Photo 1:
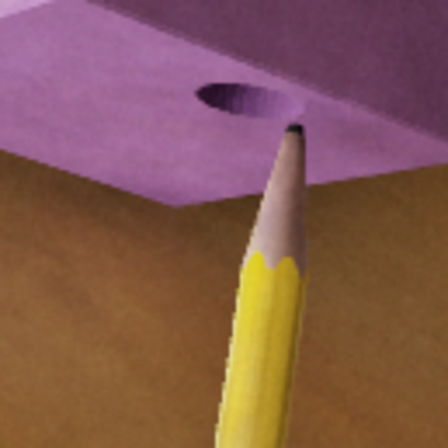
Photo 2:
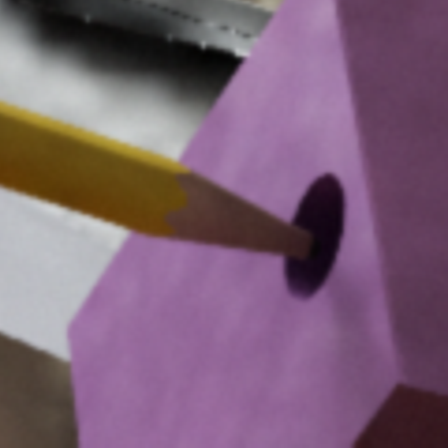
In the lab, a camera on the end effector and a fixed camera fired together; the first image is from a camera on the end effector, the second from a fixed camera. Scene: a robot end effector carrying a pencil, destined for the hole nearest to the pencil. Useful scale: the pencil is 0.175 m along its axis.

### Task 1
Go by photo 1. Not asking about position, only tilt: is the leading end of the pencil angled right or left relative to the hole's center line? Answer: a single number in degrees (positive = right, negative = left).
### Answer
0
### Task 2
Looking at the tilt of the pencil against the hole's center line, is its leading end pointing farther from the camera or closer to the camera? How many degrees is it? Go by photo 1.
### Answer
4° farther
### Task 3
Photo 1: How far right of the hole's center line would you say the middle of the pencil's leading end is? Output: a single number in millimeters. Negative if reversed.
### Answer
5
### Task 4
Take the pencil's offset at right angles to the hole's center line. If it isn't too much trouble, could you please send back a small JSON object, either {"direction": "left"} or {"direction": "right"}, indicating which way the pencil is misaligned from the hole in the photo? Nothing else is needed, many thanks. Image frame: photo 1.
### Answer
{"direction": "right"}
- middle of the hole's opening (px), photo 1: [250, 101]
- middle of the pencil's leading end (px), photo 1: [296, 122]
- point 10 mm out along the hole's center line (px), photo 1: [235, 190]
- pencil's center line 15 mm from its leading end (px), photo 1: [275, 256]
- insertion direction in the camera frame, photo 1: [0.15, -0.91, 0.39]
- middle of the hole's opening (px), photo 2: [314, 237]
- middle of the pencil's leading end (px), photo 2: [320, 251]
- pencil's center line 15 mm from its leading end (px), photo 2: [179, 205]
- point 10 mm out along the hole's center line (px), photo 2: [219, 213]
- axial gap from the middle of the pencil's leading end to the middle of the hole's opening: 1 mm
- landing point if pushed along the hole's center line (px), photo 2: [333, 254]
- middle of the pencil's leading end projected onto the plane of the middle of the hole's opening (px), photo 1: [298, 110]
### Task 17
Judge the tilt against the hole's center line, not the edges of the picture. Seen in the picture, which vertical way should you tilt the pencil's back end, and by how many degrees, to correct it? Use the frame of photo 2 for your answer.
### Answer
Down, 4°
